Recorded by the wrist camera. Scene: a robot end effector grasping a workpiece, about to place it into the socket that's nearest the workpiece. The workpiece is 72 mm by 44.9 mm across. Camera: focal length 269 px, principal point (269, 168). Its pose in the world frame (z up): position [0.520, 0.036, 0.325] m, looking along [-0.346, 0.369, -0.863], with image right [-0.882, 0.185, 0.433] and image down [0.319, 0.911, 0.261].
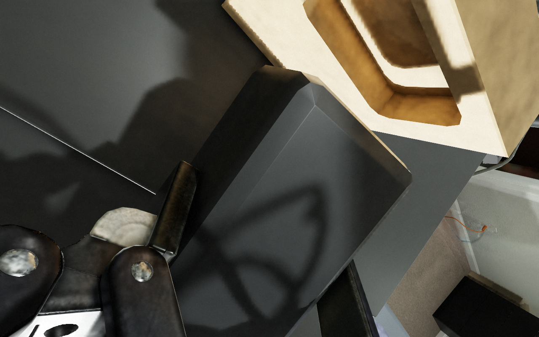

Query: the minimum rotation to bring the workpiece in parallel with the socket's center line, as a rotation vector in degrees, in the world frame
[5, -7, -6]

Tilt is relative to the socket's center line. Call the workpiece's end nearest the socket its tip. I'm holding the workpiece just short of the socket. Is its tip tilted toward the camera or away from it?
Toward the camera.

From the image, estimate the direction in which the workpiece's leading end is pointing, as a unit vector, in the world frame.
[-0.73, -0.66, 0.15]

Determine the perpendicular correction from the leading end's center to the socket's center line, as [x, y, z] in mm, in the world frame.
[0.1, -0.1, -0.6]
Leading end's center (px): (343, 117)
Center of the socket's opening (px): (381, 64)
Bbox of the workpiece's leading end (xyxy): [269, 62, 415, 171]
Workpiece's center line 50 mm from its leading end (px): (269, 214)
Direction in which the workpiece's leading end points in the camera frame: [0.59, -0.80, -0.12]
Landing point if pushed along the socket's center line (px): (382, 64)
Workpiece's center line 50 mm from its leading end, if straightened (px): (267, 218)
